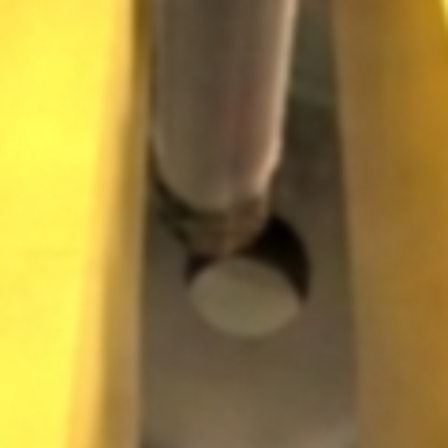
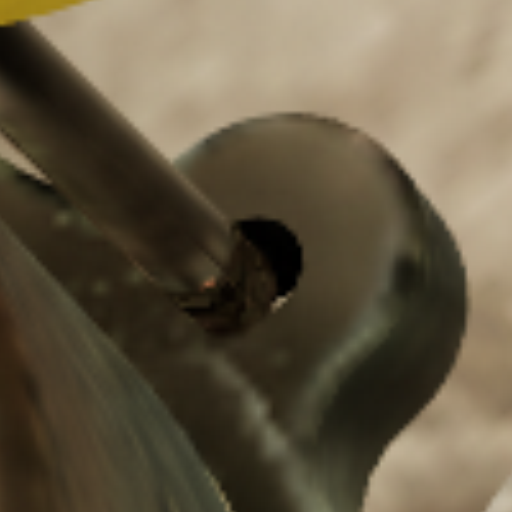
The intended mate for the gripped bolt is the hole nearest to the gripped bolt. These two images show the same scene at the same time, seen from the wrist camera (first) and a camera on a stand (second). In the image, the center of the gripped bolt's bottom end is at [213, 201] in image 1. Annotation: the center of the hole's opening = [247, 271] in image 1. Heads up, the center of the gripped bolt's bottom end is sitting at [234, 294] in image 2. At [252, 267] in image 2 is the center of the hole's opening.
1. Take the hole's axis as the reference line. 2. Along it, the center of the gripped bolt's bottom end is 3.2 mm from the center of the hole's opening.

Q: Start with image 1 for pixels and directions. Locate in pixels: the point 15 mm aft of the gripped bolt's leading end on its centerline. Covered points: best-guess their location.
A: [219, 96]
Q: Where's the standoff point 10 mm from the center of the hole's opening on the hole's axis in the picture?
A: [253, 217]
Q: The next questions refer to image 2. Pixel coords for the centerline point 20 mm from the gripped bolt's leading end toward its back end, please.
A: [107, 168]
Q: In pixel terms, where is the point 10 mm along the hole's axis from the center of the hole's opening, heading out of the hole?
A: [195, 198]
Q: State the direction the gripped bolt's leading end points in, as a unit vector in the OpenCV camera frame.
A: [0.36, 0.38, 0.85]
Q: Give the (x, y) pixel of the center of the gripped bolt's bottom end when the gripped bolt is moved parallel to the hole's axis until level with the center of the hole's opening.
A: [252, 315]
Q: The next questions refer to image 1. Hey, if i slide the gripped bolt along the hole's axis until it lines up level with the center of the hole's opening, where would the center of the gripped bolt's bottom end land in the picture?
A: [211, 219]
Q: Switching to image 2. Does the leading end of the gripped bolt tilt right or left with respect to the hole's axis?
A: right
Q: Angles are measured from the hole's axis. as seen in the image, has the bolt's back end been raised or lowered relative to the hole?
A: it's been lowered.
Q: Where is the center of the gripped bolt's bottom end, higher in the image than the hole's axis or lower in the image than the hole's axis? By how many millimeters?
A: 2.9 mm lower
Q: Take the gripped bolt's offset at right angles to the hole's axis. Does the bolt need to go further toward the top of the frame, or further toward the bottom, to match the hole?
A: Further toward the top
